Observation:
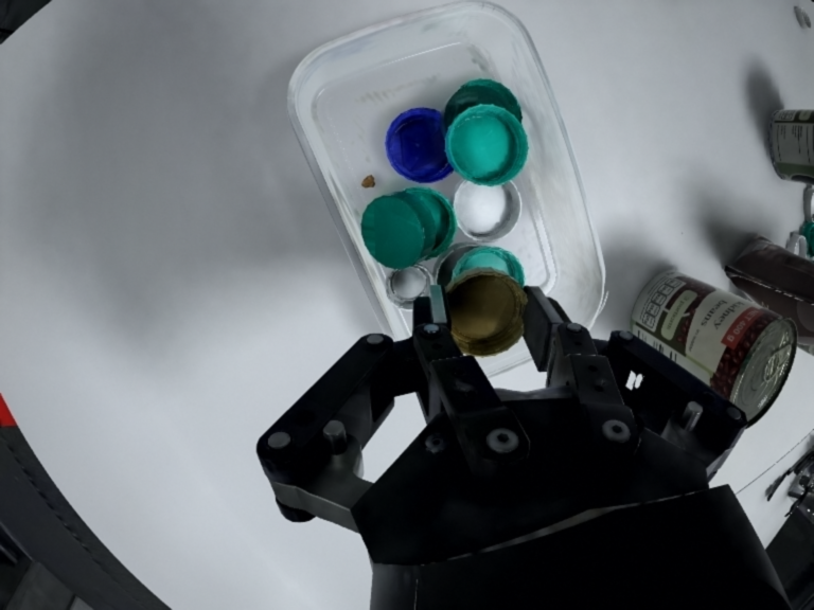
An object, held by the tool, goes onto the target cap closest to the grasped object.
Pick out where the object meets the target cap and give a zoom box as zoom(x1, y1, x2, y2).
zoom(340, 190, 540, 390)
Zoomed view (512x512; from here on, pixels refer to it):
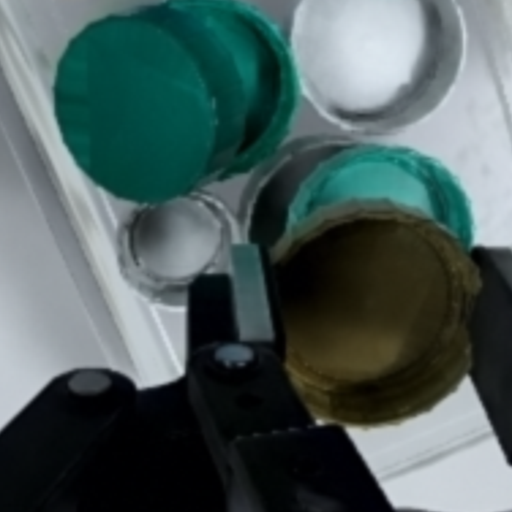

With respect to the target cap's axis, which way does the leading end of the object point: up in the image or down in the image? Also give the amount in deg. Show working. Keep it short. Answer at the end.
Leading end at (362, 300)
10 mm back along its center line: (372, 322)
If it were straight, that would be at (379, 319)
The difference has a component of 2.8 px down in the image
At about 5.55 px/mm, that's 2.8 / 5.55 = 0.5 mm
Its rear end leans asin(0.5 / 10) = 3° that way, so its leading end points up in the image
=> 3° up

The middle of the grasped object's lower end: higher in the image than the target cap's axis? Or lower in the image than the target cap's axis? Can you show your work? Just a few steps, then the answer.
Leading end at (362, 300), target cap at (387, 244)
Gap along the axis ≈ 29.8 mm
Pushed straight on, it lands at (322, 254)
Its miss has a component of 8.1 px down in the image
Scale that way ≈ 4.6 px/mm
Offset = 8.1 / 4.6 = 1.8 mm
=> lower

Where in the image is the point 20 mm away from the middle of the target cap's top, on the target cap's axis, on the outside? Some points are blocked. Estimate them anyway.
(419, 273)

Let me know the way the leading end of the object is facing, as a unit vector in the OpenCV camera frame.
[0.03, -0.37, 0.93]
